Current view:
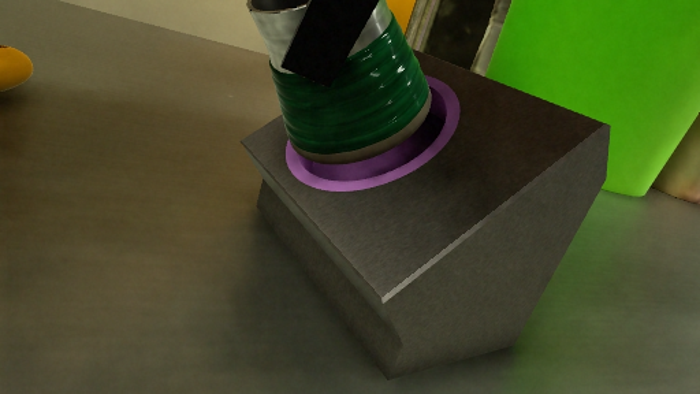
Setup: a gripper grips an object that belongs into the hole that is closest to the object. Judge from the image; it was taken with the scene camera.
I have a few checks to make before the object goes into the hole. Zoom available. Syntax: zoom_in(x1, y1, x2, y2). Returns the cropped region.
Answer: zoom_in(260, 20, 530, 290)
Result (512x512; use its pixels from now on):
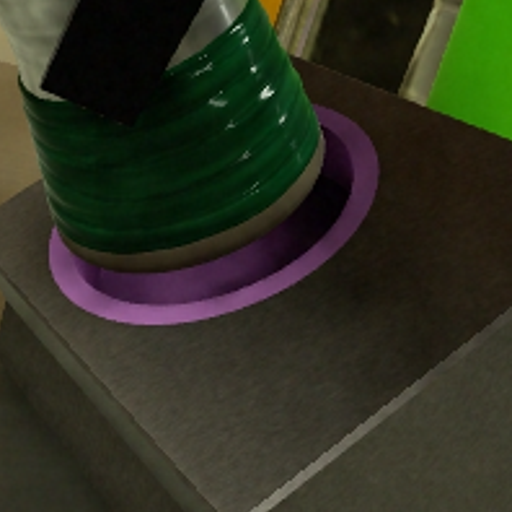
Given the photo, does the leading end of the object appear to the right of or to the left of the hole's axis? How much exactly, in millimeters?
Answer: left, 2.2 mm
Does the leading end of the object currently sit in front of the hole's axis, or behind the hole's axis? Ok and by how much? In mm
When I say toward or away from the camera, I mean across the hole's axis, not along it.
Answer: behind, 5.7 mm
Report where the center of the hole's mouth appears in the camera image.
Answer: (205, 199)
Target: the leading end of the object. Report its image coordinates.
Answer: (186, 178)
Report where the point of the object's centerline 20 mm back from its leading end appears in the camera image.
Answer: (156, 94)
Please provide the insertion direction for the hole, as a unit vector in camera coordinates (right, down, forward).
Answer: [0.32, 0.67, 0.67]
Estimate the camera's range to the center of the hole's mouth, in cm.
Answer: 17.8 cm
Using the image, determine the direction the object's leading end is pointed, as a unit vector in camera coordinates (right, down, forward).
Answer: [0.30, 0.68, 0.67]
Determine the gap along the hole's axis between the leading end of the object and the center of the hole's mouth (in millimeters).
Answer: 2.7 mm
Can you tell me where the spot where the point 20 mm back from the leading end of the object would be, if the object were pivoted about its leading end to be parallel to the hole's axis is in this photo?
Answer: (154, 95)
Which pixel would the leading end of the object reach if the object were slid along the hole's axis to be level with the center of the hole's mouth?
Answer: (190, 188)
